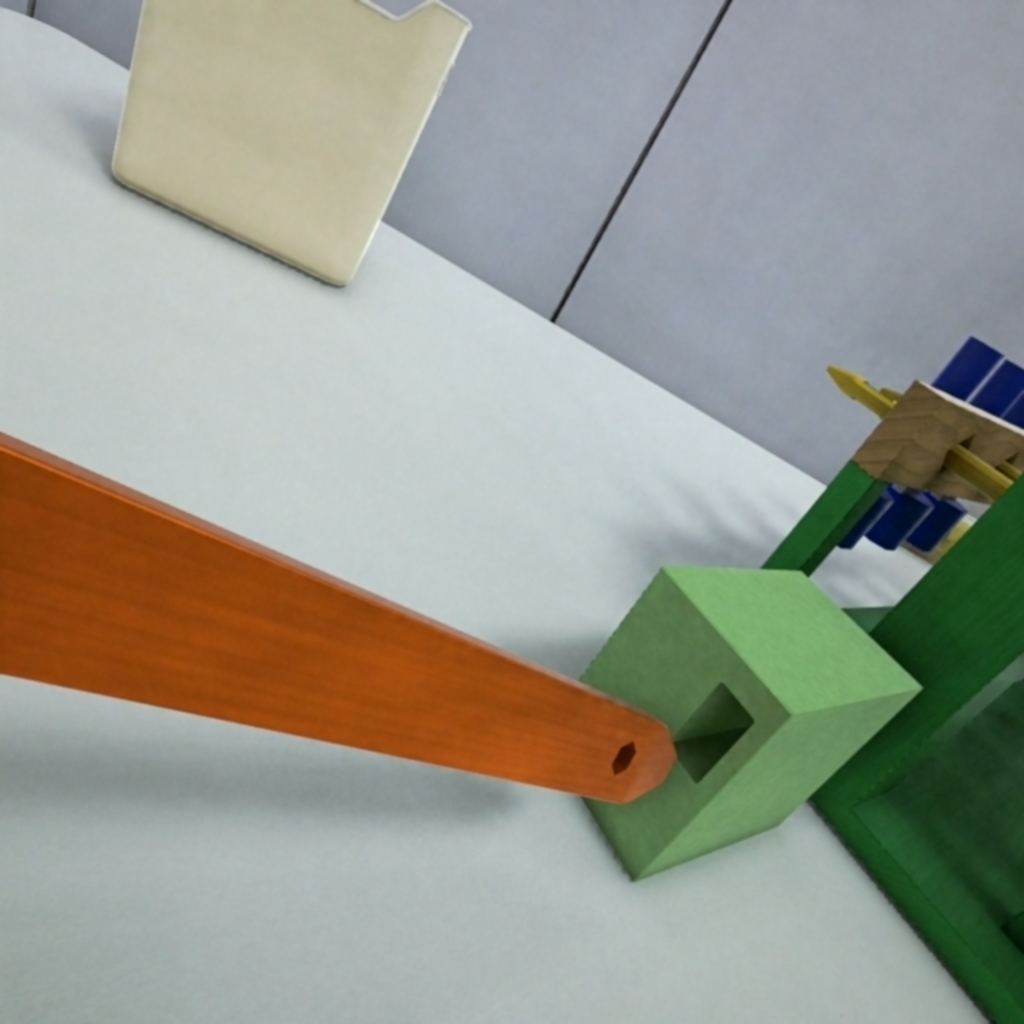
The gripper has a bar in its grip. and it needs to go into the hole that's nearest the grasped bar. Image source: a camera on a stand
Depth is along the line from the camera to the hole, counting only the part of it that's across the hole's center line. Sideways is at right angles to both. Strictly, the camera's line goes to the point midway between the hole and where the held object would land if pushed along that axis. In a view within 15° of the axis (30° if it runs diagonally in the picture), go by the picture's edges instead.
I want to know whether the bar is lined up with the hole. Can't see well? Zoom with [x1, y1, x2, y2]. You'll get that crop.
[440, 520, 870, 950]
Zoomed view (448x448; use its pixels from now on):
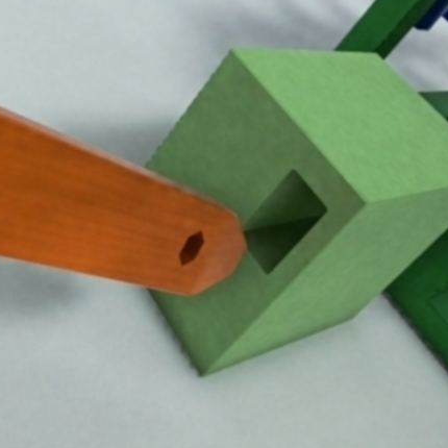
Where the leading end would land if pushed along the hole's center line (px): (285, 245)
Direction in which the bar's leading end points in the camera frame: [0.56, 0.38, 0.73]
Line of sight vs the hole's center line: 36°
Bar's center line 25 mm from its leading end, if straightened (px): (128, 283)
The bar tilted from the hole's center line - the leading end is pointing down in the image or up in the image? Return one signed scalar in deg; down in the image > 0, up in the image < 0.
+12
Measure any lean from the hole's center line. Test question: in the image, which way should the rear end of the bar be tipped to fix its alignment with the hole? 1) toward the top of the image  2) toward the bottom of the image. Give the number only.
2
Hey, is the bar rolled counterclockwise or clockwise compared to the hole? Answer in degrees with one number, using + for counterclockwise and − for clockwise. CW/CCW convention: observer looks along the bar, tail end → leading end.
+21
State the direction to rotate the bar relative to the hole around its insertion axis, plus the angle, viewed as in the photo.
clockwise, 21°
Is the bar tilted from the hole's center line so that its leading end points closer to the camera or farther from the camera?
Farther
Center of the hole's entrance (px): (280, 222)
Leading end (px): (236, 257)
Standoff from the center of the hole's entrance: 14 mm
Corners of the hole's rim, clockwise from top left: (293, 167), (329, 209), (267, 276), (236, 233)
